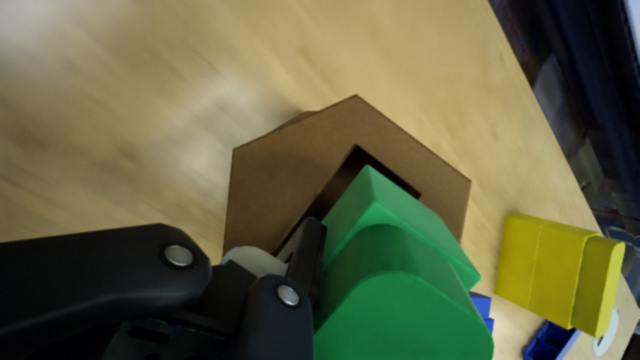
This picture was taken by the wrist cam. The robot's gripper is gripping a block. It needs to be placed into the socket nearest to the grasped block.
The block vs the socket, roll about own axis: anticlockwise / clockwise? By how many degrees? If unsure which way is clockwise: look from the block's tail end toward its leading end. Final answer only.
anticlockwise, 1 degree

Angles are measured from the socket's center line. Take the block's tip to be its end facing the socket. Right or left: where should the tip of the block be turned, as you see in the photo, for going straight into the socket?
right

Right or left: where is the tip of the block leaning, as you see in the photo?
left

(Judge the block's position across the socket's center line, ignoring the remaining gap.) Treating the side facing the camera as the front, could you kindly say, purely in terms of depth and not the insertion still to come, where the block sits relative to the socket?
Behind it

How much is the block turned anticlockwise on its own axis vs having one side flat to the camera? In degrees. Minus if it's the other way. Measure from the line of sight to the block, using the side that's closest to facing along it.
-35

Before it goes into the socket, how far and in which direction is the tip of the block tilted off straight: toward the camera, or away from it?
9° toward the camera

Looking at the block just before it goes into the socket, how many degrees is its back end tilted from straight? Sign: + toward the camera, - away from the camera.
-9°

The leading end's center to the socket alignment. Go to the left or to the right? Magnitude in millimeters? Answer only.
left, 6.1 mm

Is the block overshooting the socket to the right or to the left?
right

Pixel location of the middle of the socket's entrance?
[337, 231]

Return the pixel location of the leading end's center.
[347, 257]

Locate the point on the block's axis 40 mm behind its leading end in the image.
[345, 338]

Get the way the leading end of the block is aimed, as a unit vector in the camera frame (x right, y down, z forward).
[0.10, -0.26, 0.96]

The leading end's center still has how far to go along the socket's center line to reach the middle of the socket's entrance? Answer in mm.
Can't tell exactly from nearly end-on: roughly 1 to 15 mm. A look from the side would settle it.
